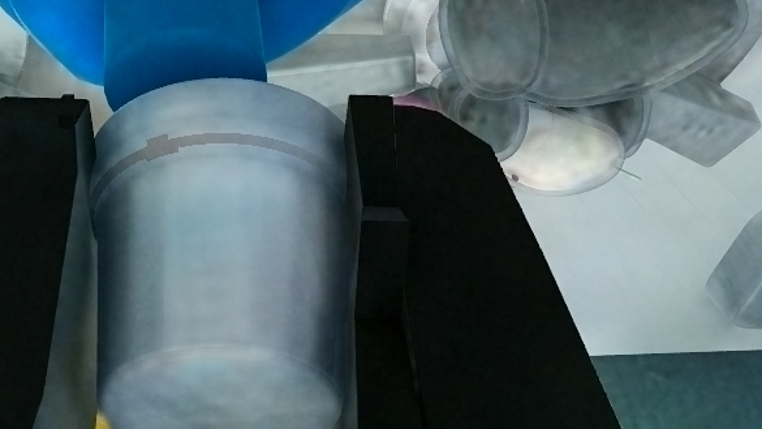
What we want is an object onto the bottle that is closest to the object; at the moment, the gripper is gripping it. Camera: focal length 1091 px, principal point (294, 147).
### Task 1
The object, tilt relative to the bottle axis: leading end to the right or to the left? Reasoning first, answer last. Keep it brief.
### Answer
Leading end at (227, 170)
20 mm back along its center line: (221, 366)
If it were straight, that would be at (241, 365)
The difference has a component of 19.5 px to the left
At about 12.72 px/mm, that's 19.5 / 12.72 = 1.5 mm
Its back end leans asin(1.5 / 20) = 4° that way, so its leading end points to the right
Answer: Right

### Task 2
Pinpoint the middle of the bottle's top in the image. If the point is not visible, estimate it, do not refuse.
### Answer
(186, 90)

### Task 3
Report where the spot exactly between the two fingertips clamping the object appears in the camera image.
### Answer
(228, 168)

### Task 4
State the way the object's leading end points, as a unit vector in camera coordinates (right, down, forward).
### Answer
[-0.02, -0.76, 0.65]

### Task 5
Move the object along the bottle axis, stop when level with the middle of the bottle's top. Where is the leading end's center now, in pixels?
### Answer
(222, 101)
